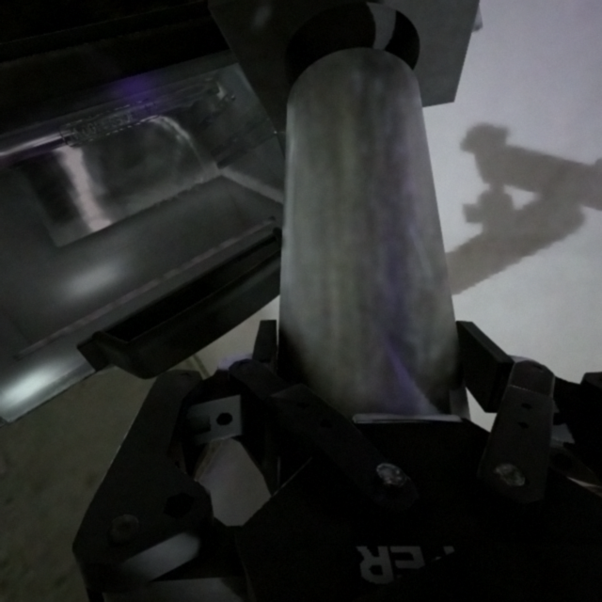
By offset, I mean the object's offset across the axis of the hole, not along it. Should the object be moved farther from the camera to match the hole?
No
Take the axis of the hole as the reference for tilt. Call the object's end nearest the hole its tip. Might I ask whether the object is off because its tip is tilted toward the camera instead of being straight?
No
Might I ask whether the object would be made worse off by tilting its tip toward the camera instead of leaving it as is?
No
